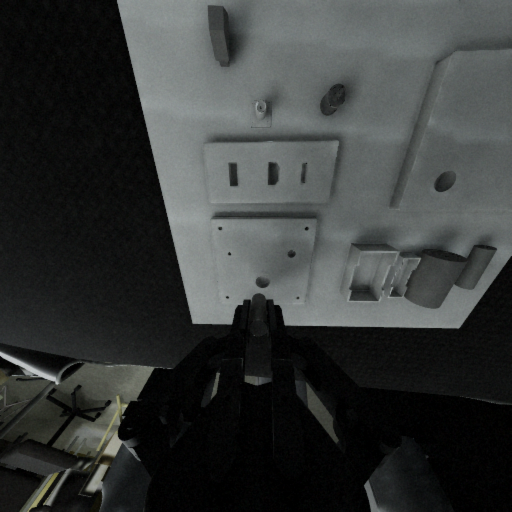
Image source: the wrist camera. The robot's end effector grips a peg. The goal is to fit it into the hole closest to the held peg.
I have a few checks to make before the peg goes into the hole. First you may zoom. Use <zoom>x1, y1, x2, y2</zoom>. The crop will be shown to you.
<zoom>210, 260, 330, 380</zoom>
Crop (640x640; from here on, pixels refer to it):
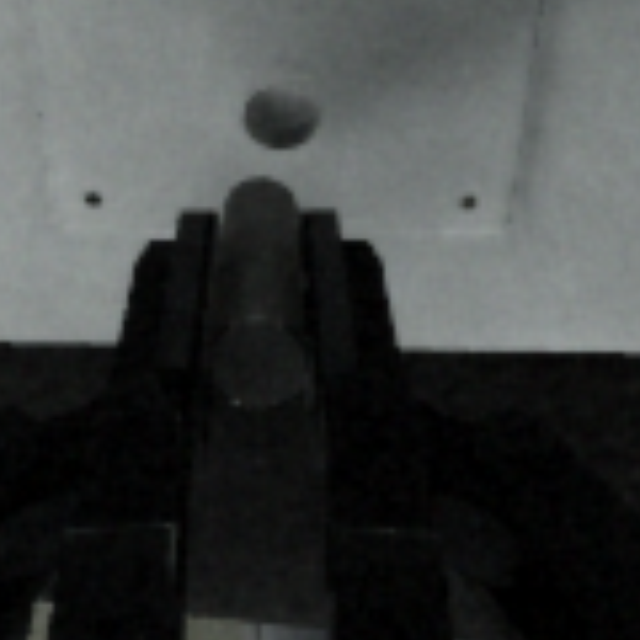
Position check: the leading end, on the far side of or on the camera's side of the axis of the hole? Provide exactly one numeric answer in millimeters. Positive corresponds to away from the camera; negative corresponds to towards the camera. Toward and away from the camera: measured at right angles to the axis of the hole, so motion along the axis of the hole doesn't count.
9.5
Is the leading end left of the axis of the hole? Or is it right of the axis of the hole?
left
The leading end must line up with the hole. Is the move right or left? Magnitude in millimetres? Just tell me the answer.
right, 4.5 mm
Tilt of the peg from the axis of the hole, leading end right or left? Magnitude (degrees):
0°
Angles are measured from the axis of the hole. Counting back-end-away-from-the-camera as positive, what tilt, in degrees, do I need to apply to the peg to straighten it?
12 degrees
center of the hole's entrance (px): (281, 118)
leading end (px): (260, 211)
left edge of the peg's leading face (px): (222, 211)
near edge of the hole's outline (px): (281, 85)
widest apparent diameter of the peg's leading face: 76 px
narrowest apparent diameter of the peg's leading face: 69 px
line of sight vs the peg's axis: 28°
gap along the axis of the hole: 20.8 mm
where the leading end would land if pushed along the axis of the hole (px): (261, 152)
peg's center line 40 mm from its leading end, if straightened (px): (257, 369)
